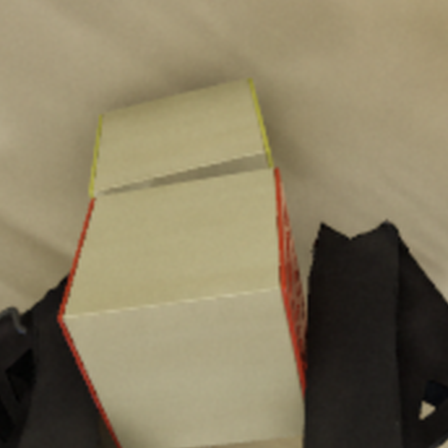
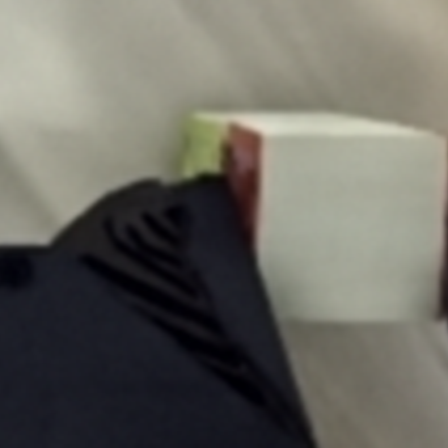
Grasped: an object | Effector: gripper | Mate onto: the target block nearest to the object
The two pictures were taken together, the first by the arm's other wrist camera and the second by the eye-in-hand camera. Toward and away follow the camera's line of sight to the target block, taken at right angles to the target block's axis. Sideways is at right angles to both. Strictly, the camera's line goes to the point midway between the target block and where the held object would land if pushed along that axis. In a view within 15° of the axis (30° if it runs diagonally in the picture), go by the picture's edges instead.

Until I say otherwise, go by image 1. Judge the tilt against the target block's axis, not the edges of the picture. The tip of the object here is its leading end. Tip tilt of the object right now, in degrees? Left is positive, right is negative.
-6°
